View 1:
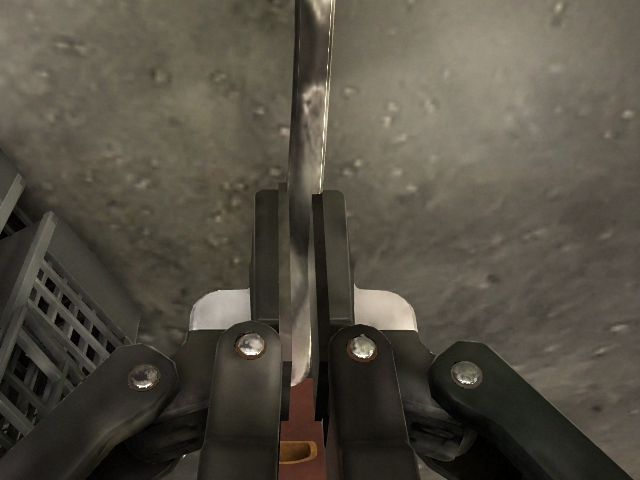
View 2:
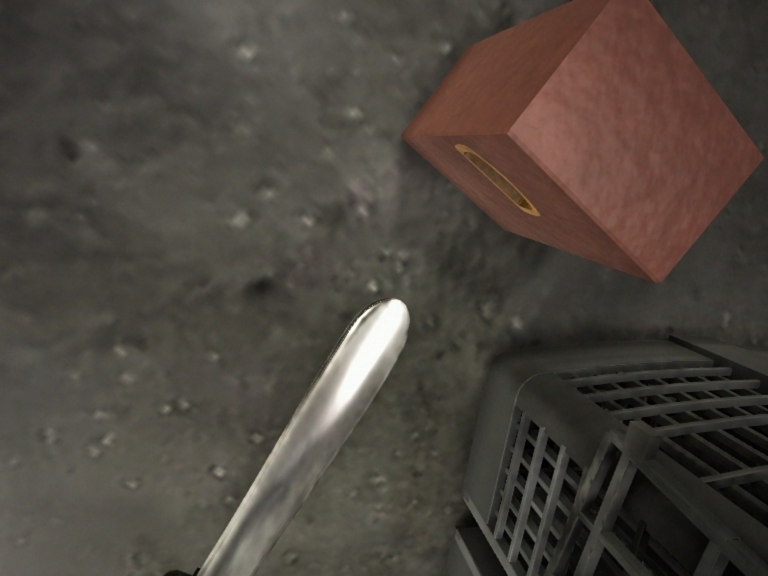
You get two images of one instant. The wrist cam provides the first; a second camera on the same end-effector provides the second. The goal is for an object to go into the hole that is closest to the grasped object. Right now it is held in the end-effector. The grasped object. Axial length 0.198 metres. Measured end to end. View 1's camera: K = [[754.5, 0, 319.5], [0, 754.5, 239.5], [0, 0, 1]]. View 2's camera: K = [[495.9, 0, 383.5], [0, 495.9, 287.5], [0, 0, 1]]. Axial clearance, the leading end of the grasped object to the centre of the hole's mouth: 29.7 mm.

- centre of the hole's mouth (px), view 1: (284, 452)
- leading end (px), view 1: (288, 383)
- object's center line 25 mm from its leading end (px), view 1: (291, 336)
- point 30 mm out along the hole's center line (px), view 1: (287, 387)
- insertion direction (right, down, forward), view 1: [-0.06, 0.81, 0.58]
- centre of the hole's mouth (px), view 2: (500, 181)
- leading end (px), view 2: (400, 301)
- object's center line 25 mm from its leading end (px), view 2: (329, 411)
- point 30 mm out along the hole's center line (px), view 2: (402, 306)
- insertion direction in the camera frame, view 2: [0.61, -0.79, -0.07]
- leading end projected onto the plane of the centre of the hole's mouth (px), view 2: (495, 179)
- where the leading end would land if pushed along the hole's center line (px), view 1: (285, 448)

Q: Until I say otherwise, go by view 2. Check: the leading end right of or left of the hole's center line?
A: left

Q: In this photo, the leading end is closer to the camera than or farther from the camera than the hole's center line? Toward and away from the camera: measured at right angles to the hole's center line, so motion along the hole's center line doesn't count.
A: farther

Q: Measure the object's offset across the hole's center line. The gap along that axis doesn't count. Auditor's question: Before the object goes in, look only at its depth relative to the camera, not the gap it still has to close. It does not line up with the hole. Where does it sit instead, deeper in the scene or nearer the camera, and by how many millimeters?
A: Deeper in the scene, 1.3 mm

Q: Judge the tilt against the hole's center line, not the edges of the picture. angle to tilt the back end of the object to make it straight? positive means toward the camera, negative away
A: -11°

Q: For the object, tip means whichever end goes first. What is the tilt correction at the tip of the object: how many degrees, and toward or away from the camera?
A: 11° toward the camera

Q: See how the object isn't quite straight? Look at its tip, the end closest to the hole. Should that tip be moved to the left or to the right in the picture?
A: Right

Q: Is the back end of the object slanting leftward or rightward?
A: It slants rightward.

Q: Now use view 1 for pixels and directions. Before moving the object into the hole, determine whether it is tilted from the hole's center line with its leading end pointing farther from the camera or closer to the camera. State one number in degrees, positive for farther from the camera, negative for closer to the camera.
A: 12
